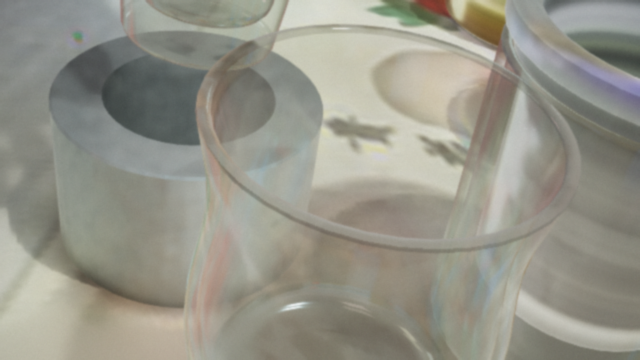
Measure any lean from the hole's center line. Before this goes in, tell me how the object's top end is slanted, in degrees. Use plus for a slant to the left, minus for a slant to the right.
-6°
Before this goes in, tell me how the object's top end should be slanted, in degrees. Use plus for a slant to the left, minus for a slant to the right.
+6°
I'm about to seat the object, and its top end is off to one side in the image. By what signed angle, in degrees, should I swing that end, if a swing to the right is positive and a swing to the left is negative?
-6°
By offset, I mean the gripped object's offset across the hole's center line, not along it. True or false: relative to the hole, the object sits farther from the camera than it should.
True
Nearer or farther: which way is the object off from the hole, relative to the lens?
Farther
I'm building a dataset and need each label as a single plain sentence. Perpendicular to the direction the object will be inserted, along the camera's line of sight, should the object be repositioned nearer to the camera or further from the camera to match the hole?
It should be repositioned nearer to the camera.
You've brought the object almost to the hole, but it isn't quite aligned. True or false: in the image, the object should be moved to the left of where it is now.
True
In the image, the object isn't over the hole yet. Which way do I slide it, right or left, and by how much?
Left, 1 mm
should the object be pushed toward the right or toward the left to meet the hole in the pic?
toward the left
